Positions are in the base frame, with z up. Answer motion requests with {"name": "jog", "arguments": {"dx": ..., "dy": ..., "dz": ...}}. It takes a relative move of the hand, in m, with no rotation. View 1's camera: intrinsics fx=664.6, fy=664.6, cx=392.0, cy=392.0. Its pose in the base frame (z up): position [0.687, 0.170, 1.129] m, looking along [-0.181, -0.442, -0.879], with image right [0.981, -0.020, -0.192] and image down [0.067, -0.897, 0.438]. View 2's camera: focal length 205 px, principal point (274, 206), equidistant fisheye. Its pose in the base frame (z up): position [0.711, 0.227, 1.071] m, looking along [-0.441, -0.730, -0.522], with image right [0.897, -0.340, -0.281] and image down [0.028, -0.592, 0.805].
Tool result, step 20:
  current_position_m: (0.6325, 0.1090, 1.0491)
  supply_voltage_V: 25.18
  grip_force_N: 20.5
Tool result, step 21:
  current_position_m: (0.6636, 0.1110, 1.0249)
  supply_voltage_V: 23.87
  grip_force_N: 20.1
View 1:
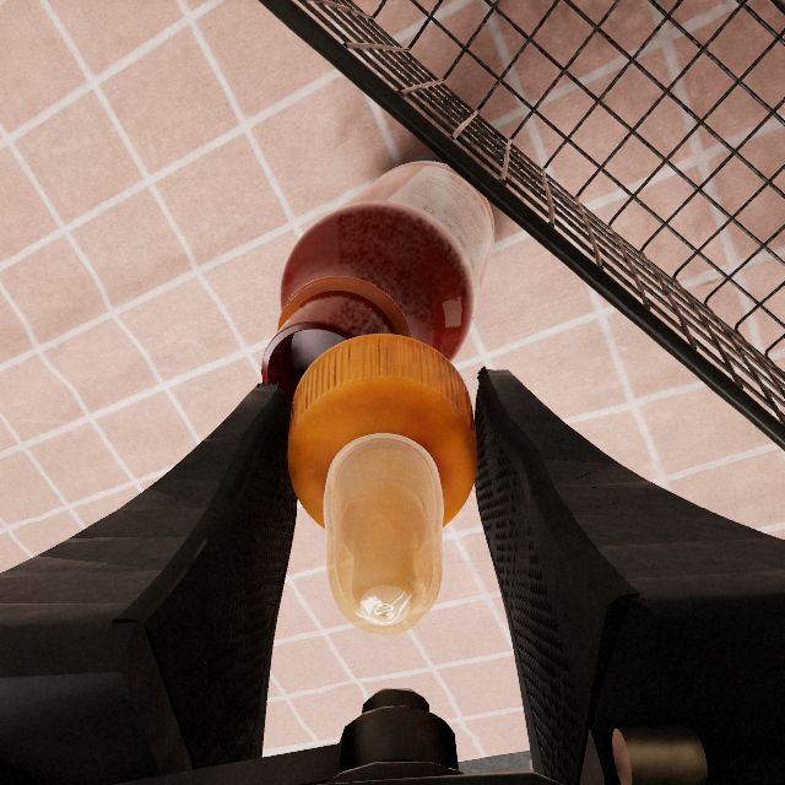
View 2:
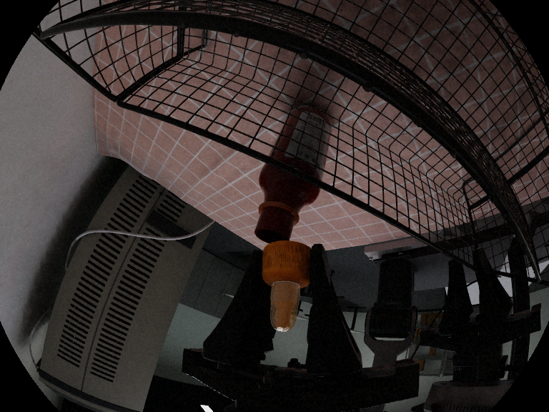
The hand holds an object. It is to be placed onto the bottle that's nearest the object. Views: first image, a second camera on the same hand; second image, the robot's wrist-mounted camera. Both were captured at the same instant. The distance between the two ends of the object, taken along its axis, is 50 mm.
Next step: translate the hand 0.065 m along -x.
{"name": "jog", "arguments": {"dx": -0.0650, "dy": 0.0000, "dz": 0.0000}}
